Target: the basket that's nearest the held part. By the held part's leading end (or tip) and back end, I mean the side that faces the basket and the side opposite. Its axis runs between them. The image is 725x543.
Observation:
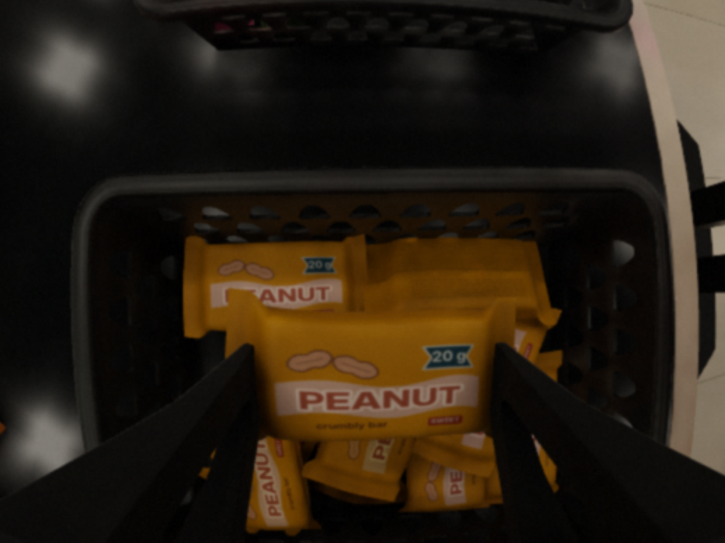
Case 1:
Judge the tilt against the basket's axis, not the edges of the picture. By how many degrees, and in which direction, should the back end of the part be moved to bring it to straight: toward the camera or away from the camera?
13°, toward the camera
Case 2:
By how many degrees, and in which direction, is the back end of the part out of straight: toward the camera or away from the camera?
13°, away from the camera
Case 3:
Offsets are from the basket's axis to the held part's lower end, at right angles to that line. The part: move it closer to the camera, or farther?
Farther
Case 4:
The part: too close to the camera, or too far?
Too close
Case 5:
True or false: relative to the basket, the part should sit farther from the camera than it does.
True
